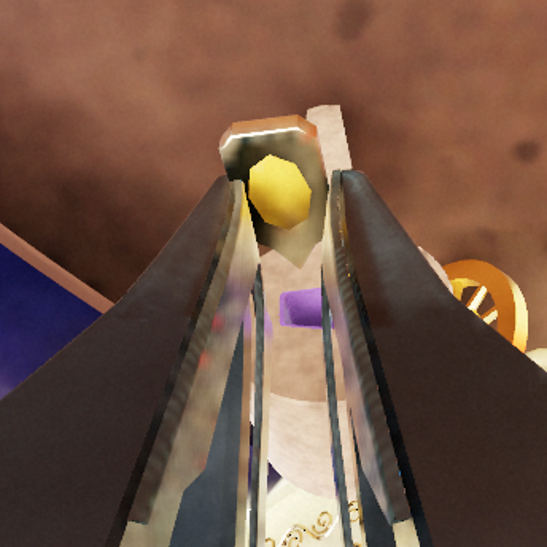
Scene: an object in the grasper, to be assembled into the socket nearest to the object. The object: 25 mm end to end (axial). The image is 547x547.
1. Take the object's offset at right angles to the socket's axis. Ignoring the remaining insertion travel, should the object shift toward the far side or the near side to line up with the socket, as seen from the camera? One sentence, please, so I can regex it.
It should shift toward the far side.
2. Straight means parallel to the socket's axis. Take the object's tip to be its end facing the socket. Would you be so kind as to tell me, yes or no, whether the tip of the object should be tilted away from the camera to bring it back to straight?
No
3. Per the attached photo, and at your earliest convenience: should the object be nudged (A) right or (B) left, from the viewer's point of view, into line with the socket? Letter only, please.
A
